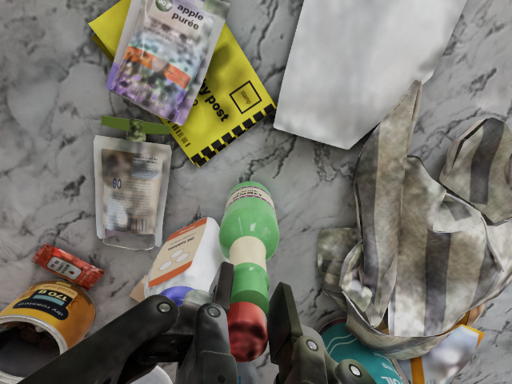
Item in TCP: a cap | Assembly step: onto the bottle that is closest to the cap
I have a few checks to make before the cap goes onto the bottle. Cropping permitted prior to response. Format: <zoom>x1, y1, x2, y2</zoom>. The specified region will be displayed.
<zoom>180, 260, 290, 370</zoom>
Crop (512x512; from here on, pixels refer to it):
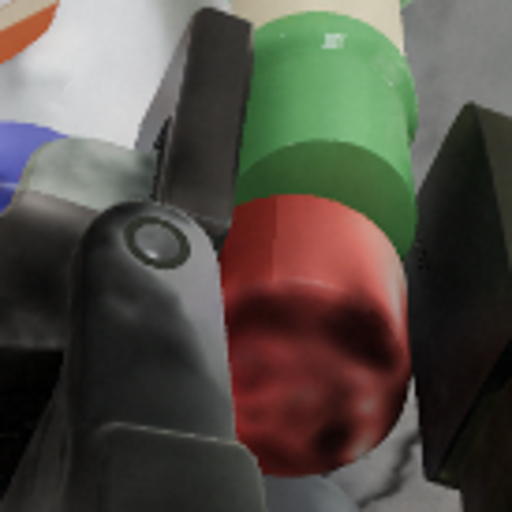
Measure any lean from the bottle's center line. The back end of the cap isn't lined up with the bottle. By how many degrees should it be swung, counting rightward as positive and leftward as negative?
+4°
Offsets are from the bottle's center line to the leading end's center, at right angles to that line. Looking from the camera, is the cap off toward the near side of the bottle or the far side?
Far side
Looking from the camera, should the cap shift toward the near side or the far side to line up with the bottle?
Near side
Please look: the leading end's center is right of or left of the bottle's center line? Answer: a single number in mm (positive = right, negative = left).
-3.1
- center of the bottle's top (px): (319, 224)
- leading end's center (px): (293, 289)
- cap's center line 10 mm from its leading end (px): (288, 361)
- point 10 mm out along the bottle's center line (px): (323, 293)
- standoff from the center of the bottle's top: 1.1 mm
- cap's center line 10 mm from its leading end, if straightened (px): (295, 362)
